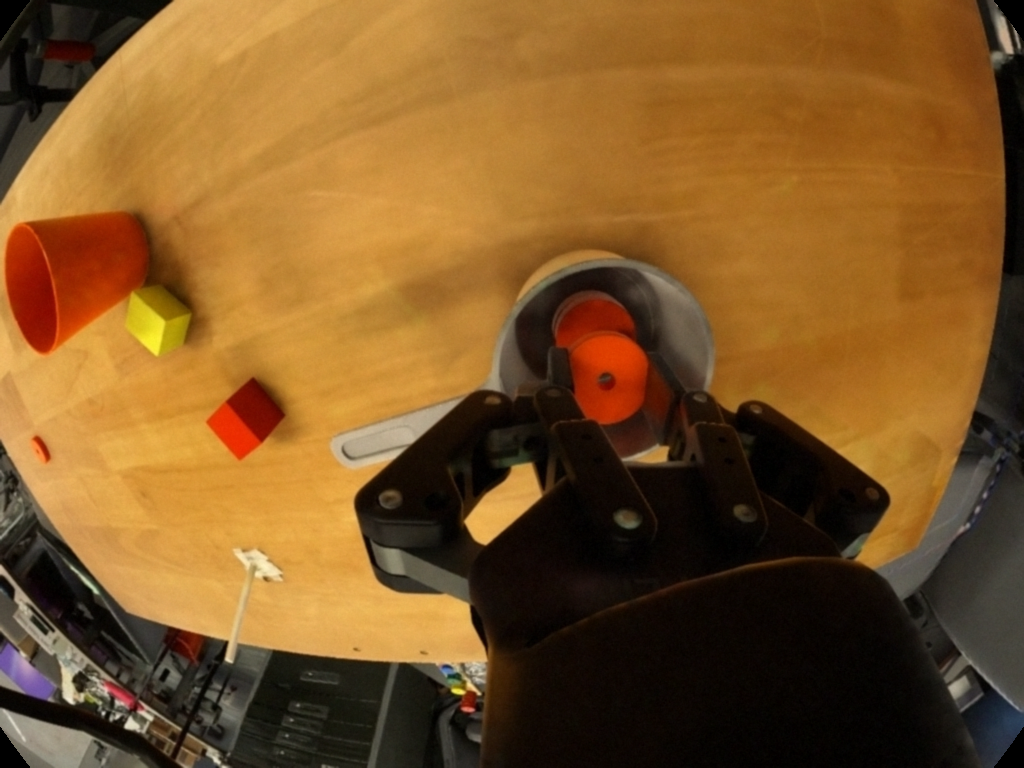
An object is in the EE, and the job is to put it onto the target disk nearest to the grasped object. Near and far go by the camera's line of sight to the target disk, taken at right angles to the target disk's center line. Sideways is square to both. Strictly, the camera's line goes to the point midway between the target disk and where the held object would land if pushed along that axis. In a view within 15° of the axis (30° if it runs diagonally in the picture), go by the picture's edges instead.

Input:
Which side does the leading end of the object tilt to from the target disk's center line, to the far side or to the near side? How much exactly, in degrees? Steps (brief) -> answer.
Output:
Leading end at [602, 374]
10 mm back along its center line: [607, 380]
If it were straight, that would be at [606, 385]
The difference has a component of 3.8 px to the near side
At about 2.24 px/mm, that's 3.8 / 2.24 = 1.7 mm
Its tail end leans asin(1.7 / 10) = 10° that way, so its leading end points to the far side
Answer: Far side, 10°
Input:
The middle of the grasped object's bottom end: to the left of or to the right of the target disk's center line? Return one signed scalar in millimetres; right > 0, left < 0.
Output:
-3.0
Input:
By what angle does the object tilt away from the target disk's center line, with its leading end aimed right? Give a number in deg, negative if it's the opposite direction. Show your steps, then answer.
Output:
Leading end at [602, 374]
10 mm back along its center line: [607, 380]
If it were straight, that would be at [606, 385]
The difference has a component of 2.2 px right
At about 2.53 px/mm, that's 2.2 / 2.53 = 0.9 mm
Its tail end leans asin(0.9 / 10) = 5° that way, so its leading end points left
Answer: -5
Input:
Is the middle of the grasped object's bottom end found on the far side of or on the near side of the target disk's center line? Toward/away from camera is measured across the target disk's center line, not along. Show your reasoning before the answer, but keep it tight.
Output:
Leading end at [602, 374], target disk at [596, 339]
Gap along the axis ≈ 20.6 mm
Pushed straight on, it lands at [595, 354]
Its miss has a component of 13.8 px to the far side
Scale that way ≈ 2.02 px/mm
Offset = 13.8 / 2.02 = 6.8 mm
Answer: Far side
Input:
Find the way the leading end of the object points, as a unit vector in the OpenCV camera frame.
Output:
[0.02, -0.28, 0.96]
